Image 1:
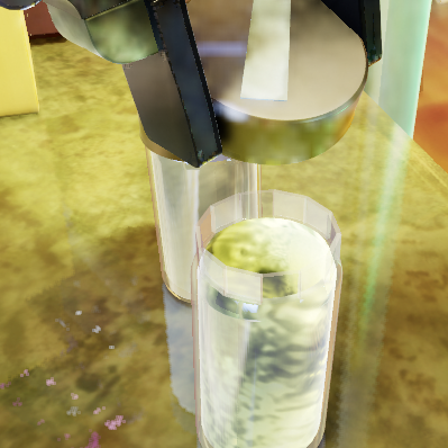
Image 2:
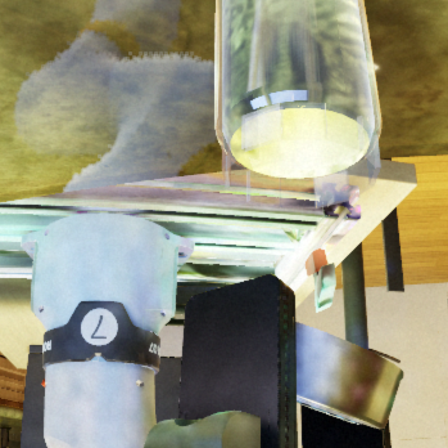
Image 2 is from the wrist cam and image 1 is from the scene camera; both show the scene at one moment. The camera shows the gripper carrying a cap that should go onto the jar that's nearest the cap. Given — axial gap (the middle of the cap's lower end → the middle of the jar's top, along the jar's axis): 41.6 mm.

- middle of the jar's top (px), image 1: [267, 229]
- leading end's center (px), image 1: [261, 88]
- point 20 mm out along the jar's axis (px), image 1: [268, 166]
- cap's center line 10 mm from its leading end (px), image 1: [267, 56]
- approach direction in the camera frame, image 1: [-0.03, 0.81, 0.59]
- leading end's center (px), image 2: [307, 341]
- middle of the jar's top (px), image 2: [301, 176]
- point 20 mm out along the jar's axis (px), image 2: [303, 252]
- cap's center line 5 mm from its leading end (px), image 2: [300, 362]
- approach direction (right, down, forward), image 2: [-0.04, -0.97, 0.24]
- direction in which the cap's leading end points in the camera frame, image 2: [0.34, -0.93, 0.15]
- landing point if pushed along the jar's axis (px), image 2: [301, 173]
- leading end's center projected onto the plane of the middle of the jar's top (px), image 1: [261, 230]
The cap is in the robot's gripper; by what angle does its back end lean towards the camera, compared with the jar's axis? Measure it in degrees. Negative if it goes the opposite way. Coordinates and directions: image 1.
21
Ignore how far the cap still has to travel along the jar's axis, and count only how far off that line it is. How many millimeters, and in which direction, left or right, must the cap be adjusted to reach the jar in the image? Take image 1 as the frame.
2 mm, right
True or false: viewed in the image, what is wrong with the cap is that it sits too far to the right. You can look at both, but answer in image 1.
False
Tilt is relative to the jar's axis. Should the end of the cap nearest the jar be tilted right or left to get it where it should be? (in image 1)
right
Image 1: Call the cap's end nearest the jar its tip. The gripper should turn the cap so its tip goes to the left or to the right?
So the tip goes to the right.
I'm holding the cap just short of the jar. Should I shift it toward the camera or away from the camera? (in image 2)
I should shift it away from the camera.
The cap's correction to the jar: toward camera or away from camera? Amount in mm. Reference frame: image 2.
Away from camera, 2 mm.
